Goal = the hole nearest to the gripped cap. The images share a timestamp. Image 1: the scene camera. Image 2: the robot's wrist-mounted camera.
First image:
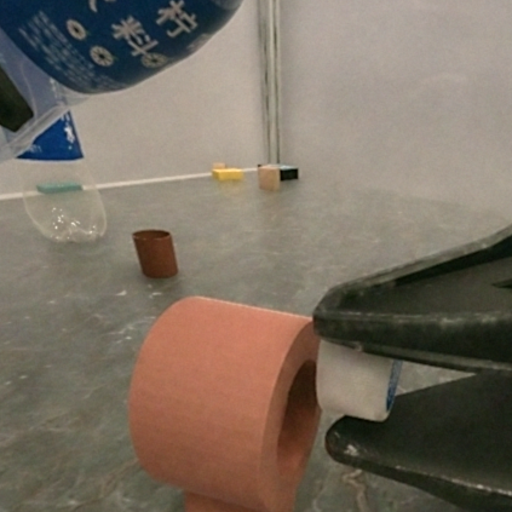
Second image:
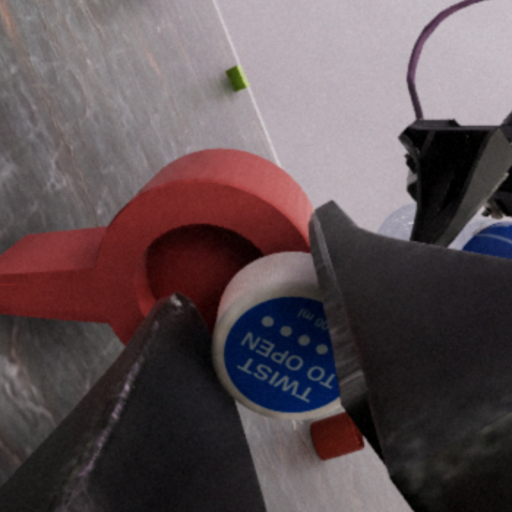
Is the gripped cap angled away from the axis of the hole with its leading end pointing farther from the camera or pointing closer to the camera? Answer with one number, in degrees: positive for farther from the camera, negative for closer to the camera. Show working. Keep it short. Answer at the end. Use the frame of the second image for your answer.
If it were straight, the gripped cap would be seen about 29° from end-on
It's seen about 26° from end-on
Its back end leans 29 - 26 = 3° closer to the camera, so its leading end points farther from the camera
So: 3
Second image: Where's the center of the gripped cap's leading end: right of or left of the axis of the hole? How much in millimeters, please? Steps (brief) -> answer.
Leading end at (292, 320), hole at (205, 292)
Gap along the axis ≈ 6.0 mm
Pushed straight in, it lands at (293, 307)
Its miss has a component of 89.1 px right
Scale that way ≈ 4.64 px/mm
Offset = 89.1 / 4.64 = 19.2 mm
So: Right, 19.2 mm
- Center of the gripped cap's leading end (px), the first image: (337, 350)
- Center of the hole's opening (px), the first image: (299, 419)
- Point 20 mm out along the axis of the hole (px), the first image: (374, 437)
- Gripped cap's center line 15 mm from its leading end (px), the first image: (396, 361)
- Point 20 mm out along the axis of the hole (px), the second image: (187, 339)
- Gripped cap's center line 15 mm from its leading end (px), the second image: (292, 356)
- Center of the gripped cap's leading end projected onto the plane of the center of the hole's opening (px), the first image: (314, 345)
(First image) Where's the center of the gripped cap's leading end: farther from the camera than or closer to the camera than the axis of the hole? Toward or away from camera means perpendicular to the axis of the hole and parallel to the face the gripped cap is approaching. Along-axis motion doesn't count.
Closer
